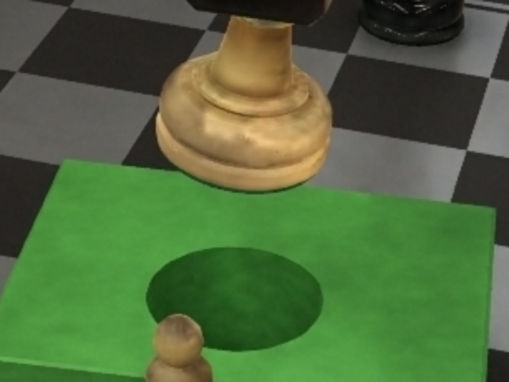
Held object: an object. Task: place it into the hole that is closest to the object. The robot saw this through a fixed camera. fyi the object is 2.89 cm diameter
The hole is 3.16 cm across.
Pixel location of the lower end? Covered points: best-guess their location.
(240,146)
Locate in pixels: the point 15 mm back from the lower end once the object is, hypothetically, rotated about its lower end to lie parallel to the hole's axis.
(242,66)
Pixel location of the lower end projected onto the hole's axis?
(239,148)
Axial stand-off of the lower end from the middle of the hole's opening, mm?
30.7 mm
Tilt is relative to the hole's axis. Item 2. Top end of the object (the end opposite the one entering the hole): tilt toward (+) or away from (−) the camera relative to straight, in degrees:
2°
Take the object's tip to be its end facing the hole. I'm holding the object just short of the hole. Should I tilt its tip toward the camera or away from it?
Toward the camera.
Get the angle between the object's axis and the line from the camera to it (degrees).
58
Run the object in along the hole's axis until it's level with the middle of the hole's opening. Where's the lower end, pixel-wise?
(236,295)
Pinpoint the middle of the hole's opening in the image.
(235,297)
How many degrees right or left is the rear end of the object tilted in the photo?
6° right.
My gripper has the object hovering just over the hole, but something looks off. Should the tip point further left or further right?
Further right.
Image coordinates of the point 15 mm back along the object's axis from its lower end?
(252,68)
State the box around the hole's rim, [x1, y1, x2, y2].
[146, 247, 323, 351]
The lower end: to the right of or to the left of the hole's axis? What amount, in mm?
0.1 mm right
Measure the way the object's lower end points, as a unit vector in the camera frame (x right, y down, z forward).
[-0.18, 0.74, 0.64]
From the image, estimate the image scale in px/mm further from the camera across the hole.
3.3
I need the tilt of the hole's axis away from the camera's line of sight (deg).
54
